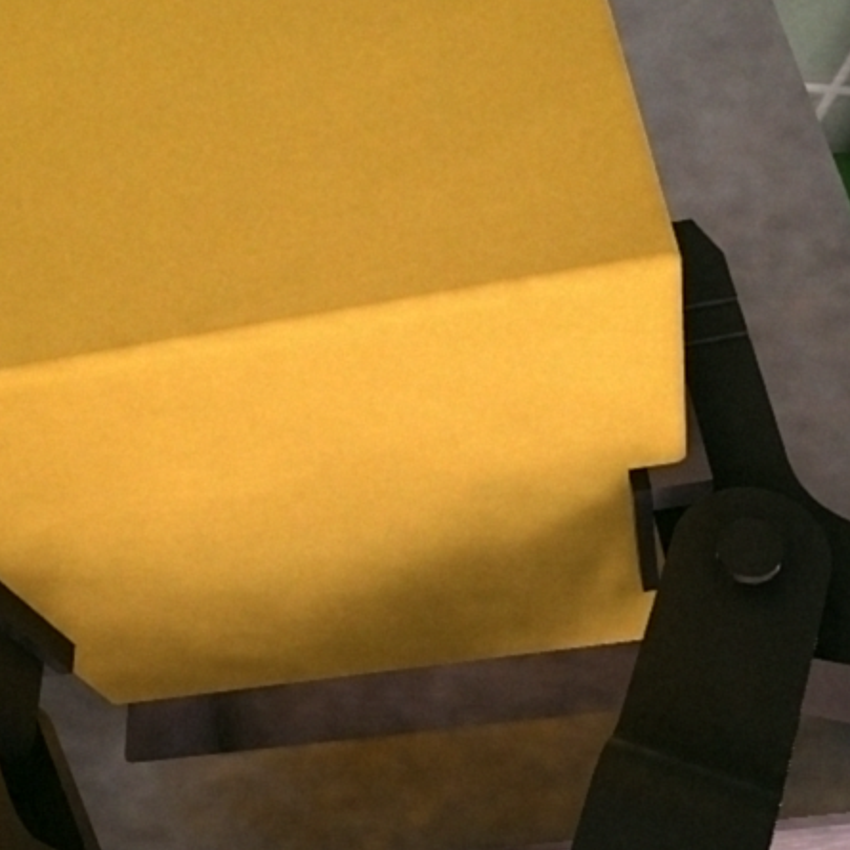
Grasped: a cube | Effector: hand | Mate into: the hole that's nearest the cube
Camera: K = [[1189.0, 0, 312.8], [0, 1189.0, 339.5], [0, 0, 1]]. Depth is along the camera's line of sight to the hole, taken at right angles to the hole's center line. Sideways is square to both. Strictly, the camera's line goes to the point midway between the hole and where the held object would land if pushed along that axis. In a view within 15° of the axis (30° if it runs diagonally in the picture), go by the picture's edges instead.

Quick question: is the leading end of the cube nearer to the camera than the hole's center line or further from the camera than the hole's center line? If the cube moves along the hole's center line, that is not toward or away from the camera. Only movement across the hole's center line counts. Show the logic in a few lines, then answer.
Leading end at (368, 424), hole at (384, 465)
Gap along the axis ≈ 4.3 mm
Pushed straight in, it lands at (376, 439)
Its miss has a component of 26.9 px further from the camera
Scale that way ≈ 6.19 px/mm
Offset = 26.9 / 6.19 = 4.3 mm
=> Further
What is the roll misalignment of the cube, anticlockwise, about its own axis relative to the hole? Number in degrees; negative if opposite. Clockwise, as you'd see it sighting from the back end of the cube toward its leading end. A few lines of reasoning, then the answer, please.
Across its leading end, its midline runs from (126, 467) to (630, 378)
Matched to the hole, that would run from (126, 463) to (631, 381)
So it's rolled about 1° anticlockwise
=> 1
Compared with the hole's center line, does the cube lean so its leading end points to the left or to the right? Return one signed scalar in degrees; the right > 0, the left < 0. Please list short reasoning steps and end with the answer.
Leading end at (368, 424)
50 mm back along its center line: (260, 180)
If it were straight, that would be at (235, 192)
The difference has a component of 27.7 px to the right
At about 9.69 px/mm, that's 27.7 / 9.69 = 2.9 mm
Its back end leans asin(2.9 / 50) = 3° that way, so its leading end points to the left
=> -3
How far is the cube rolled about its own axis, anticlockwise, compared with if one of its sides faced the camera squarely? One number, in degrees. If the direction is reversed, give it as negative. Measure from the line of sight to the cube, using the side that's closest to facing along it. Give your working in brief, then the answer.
Across its leading end, its midline runs from (126, 467) to (630, 378)
Square to the camera, that would run from (132, 528) to (605, 319)
So it's rolled about 16° clockwise
=> -16
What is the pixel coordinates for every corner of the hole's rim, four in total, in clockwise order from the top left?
(151, 309), (603, 206), (714, 698), (124, 772)
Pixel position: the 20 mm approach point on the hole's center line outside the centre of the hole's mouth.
(341, 393)
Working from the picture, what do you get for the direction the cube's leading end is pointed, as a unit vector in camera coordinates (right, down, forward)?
[0.26, 0.56, 0.79]
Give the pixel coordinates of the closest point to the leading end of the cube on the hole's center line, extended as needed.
(375, 451)
